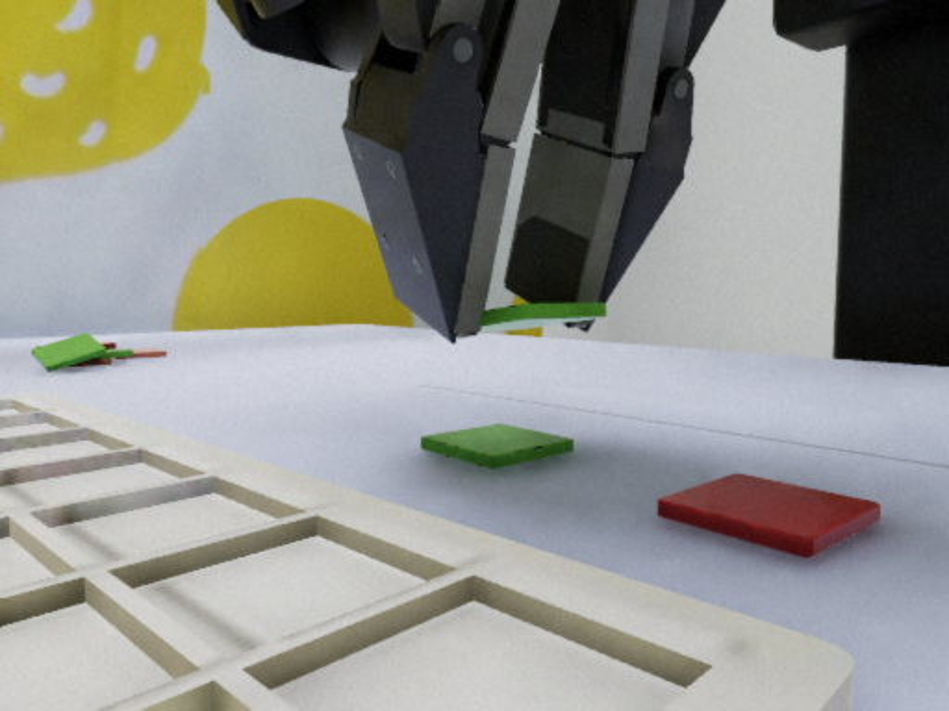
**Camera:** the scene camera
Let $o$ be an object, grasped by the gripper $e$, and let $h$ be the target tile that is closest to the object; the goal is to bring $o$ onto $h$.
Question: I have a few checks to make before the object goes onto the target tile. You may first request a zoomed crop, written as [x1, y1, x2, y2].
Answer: [370, 230, 770, 630]
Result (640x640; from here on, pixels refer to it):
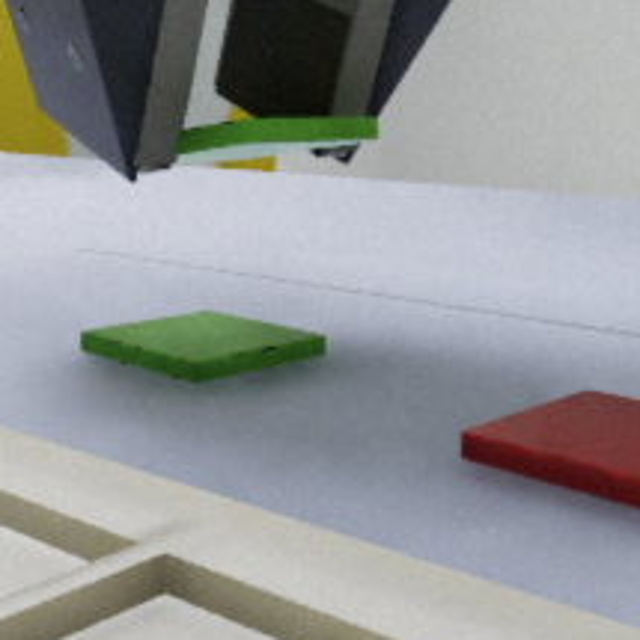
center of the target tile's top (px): (202,333)
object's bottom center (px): (243,153)
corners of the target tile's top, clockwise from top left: (76,331), (208,309), (330,335), (194,362)
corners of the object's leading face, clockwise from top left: (106,166), (247,143), (382,139), (240,160)
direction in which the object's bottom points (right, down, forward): [0.10, 1.00, -0.02]
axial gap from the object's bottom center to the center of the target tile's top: 26.9 mm
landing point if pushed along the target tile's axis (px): (242,353)

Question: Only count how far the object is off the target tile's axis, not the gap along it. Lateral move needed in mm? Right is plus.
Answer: -5.6 mm

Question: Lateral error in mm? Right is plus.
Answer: 5.6 mm

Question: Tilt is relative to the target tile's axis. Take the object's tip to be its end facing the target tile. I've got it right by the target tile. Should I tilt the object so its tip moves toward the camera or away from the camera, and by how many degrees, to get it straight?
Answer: Tip away from the camera, 7°

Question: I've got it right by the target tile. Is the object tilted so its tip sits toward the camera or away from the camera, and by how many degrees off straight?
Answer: Tip toward the camera, 7°

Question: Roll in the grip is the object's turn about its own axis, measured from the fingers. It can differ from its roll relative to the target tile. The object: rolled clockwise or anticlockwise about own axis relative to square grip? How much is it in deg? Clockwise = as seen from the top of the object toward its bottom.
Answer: anticlockwise, 10°

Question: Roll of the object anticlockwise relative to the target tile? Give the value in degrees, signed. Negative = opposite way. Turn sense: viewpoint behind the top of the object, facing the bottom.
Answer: 3

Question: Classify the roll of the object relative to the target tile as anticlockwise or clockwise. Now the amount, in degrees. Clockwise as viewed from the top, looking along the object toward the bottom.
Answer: anticlockwise, 3°

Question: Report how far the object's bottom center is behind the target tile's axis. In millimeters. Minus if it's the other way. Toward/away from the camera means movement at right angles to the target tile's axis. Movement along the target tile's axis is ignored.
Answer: -12.7

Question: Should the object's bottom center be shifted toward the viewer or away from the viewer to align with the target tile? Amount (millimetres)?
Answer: away, 12.7 mm
